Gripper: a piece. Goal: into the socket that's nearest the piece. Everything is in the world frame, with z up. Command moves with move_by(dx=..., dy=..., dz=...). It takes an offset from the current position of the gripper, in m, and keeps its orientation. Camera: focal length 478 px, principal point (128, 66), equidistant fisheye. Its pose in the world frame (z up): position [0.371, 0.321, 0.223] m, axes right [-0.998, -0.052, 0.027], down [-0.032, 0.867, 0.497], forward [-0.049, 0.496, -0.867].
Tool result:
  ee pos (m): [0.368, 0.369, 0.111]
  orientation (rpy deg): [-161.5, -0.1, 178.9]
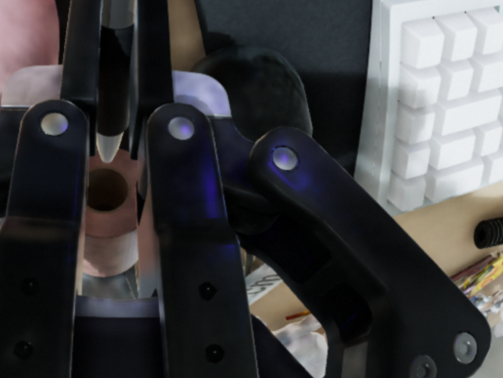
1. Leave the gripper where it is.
move_by(dx=0.000, dy=0.000, dz=0.000)
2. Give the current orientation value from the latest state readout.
[-161.5, -0.1, 178.9]
